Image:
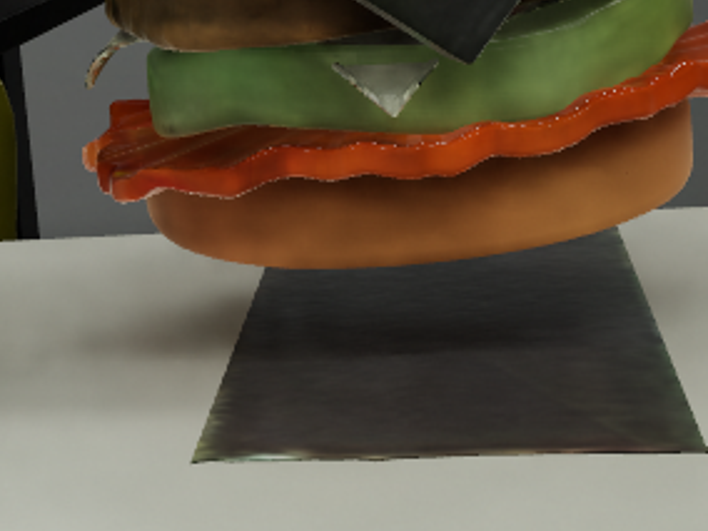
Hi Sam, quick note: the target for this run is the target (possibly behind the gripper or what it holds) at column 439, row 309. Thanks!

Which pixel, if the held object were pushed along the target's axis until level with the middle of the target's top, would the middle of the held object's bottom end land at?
[413, 300]
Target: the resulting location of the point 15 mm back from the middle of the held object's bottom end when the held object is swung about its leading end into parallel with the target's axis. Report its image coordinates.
[405, 83]
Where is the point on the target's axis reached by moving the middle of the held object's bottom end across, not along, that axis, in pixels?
[436, 202]
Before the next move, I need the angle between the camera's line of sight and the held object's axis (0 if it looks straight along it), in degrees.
76
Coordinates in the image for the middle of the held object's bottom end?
[409, 196]
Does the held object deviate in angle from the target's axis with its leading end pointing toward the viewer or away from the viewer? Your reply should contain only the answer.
Away
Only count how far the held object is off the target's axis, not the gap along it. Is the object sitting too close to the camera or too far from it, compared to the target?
Too far
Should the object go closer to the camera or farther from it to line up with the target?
Closer
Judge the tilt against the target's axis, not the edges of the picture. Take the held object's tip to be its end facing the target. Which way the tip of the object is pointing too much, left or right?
It points too much to the right.
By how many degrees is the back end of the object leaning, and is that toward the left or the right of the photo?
2°, toward the left.
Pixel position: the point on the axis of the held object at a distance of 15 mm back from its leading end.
[400, 84]
